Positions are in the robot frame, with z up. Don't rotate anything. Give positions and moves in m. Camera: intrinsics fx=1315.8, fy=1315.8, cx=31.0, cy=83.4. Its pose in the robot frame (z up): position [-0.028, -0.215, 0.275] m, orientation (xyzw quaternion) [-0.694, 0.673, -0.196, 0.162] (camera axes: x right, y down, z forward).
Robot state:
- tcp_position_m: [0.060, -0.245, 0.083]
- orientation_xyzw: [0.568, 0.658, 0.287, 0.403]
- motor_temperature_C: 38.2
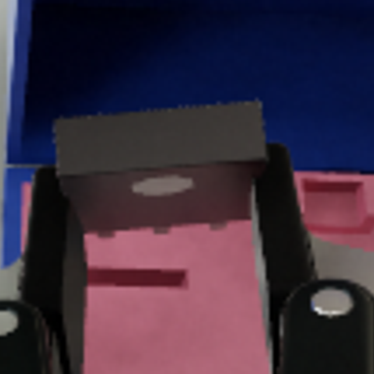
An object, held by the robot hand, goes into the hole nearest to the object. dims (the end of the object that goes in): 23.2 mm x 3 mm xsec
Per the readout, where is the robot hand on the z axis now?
0.083
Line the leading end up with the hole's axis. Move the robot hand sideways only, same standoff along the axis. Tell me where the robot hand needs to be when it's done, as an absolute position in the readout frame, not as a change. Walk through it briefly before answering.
Now at [0.060, -0.245, 0.083]
Move by [0.004, 0.002, 0.000]
x: 0.060 + 0.004 = 0.064
y: -0.245 + 0.002 = -0.243
z: 0.083 + 0.000 = 0.083
Final answer: [0.064, -0.243, 0.083]
